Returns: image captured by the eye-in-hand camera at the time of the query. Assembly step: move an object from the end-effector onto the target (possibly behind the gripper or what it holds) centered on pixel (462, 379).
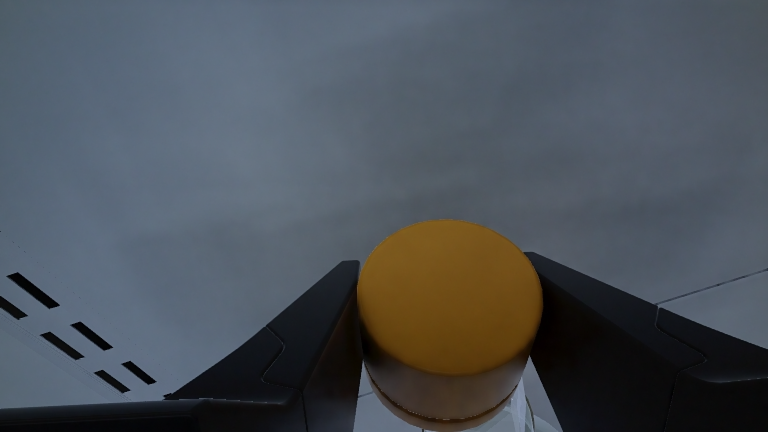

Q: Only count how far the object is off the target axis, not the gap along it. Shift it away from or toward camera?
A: Away
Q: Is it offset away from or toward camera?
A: Toward
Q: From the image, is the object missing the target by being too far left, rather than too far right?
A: Yes
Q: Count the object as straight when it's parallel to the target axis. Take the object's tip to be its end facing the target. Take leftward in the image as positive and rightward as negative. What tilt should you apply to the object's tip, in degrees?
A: -12°
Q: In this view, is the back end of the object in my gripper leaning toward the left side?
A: No
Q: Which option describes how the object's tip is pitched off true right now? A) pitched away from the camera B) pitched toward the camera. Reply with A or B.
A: A
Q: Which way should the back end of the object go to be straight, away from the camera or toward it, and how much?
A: Away from the camera, 6 degrees.
